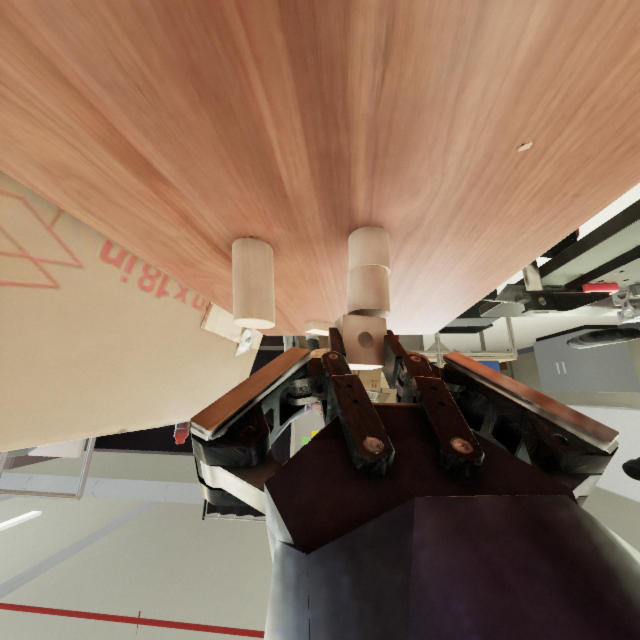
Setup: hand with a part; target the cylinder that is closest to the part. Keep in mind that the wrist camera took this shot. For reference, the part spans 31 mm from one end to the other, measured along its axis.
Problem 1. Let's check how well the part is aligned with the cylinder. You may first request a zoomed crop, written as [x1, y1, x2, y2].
[320, 290, 430, 400]
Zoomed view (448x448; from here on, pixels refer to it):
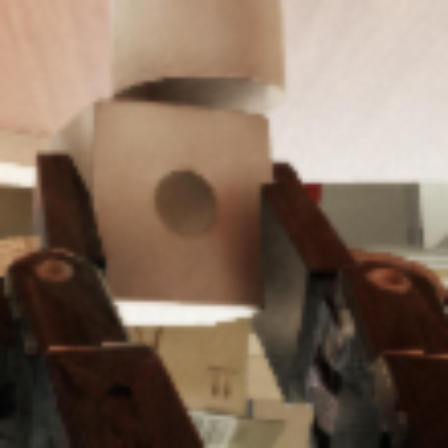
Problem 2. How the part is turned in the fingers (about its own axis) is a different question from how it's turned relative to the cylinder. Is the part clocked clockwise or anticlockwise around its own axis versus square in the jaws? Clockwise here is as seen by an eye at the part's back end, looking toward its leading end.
clockwise
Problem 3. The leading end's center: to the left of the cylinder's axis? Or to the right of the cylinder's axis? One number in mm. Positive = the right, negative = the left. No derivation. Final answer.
-7.8
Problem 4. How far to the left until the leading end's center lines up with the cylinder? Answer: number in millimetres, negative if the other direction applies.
-7.8
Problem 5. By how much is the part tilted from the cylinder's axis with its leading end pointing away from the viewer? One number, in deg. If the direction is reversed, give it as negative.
1
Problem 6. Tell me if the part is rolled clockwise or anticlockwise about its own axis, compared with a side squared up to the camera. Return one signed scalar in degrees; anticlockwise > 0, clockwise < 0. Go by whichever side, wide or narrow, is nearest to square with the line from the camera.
-21
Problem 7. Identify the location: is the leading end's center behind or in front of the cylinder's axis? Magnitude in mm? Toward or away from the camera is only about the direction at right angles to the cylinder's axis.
Hard to tell from this view: somewhere between 8.0 mm in front and 2.0 mm behind. I'd look again from closer, or from another side.
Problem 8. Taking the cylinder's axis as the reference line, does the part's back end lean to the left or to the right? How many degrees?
0°
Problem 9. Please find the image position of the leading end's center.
[149, 129]
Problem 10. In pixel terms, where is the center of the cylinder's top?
[197, 103]
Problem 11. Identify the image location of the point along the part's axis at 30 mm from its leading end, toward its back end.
[151, 312]
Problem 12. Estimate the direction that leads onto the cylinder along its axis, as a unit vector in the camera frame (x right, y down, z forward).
[0.02, -0.96, 0.27]
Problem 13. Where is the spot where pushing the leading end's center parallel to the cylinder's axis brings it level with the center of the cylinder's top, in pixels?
[149, 105]
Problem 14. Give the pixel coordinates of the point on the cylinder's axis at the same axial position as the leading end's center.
[197, 127]
